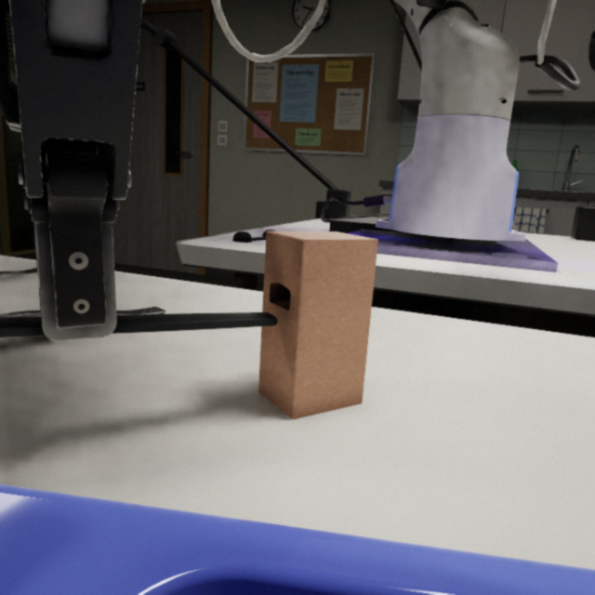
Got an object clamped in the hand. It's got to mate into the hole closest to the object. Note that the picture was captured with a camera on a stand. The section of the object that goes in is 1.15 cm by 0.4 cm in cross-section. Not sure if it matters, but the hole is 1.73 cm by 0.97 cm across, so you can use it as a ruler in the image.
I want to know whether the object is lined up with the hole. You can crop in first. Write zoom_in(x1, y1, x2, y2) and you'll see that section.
zoom_in(210, 250, 360, 400)
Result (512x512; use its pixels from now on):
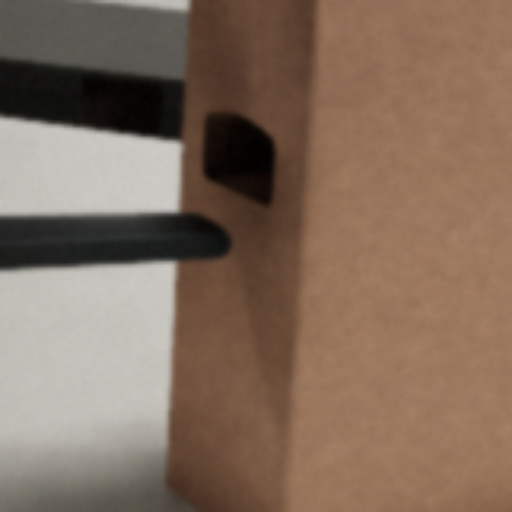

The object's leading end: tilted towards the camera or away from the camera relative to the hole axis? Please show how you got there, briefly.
Leading end at [218, 233]
20 mm back along its center line: [63, 237]
If it were straight, that would be at [67, 249]
The difference has a component of 4.0 px away from the camera
At about 3.59 px/mm, that's 4.0 / 3.59 = 1.1 mm
Its tail end leans asin(1.1 / 20) = 3° that way, so its leading end points towards the camera
So: Towards

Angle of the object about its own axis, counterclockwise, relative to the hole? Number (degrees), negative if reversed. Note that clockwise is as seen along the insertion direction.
-1

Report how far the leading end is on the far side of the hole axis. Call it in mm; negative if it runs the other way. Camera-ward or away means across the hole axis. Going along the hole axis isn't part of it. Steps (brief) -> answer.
Leading end at [218, 233], hole at [237, 154]
Gap along the axis ≈ 4.3 mm
Pushed straight in, it lands at [249, 230]
Its miss has a component of 4.6 px towards the camera
Scale that way ≈ 4.1 px/mm
Offset = 4.6 / 4.1 = 1.1 mm
So: -1.1

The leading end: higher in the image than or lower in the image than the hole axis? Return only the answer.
Lower

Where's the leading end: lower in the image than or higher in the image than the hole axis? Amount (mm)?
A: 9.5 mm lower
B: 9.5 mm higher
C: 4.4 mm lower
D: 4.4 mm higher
A

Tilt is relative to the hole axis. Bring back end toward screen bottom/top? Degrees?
Toward screen bottom, 4°

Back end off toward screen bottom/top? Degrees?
Toward screen top, 4°

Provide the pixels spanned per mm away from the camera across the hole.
4.1

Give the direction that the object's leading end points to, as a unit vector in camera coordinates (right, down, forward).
[0.88, 0.00, 0.48]
